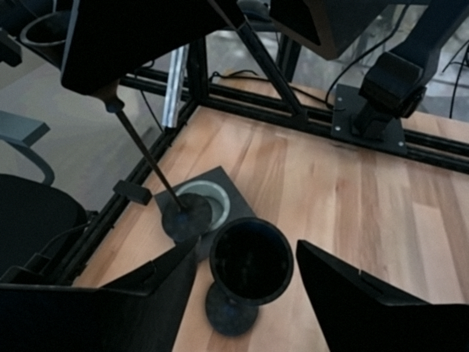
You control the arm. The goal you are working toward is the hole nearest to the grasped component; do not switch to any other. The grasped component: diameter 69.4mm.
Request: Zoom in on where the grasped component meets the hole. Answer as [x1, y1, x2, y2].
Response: [60, 72, 340, 352]
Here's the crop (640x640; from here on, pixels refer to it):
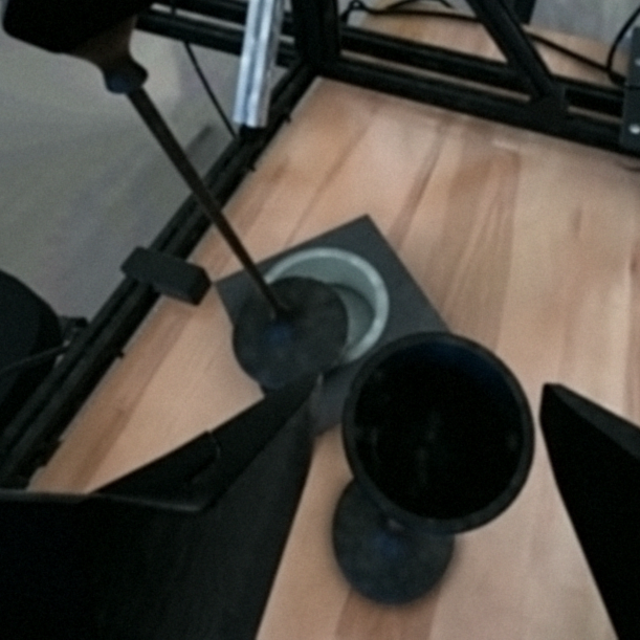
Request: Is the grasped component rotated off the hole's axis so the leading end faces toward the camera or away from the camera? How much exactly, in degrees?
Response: Away, 1°
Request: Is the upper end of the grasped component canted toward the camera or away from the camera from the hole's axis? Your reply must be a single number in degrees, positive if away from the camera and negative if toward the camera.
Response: -1
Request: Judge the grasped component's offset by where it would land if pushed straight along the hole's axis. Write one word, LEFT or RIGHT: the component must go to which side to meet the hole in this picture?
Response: RIGHT
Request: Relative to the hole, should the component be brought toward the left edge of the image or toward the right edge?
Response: It should be brought toward the right edge.
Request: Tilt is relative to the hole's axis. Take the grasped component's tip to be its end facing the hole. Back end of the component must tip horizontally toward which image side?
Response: Right
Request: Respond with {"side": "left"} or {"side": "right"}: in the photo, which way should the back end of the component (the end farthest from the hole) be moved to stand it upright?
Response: {"side": "right"}
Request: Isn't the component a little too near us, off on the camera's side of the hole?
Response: Yes
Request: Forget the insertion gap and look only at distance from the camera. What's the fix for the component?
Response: Move it away from the camera.
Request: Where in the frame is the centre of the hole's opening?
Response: x=320, y=304
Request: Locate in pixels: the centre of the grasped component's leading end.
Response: x=291, y=330
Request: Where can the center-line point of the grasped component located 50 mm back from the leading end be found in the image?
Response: x=268, y=294
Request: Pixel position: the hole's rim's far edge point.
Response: x=307, y=258
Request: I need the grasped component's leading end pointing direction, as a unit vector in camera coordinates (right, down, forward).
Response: [0.05, 0.52, 0.85]
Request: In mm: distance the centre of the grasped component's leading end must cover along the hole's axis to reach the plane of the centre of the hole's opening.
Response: 4 mm
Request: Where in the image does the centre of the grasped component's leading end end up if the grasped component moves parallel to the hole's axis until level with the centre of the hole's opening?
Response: x=292, y=333
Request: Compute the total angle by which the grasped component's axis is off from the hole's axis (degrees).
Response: 6°
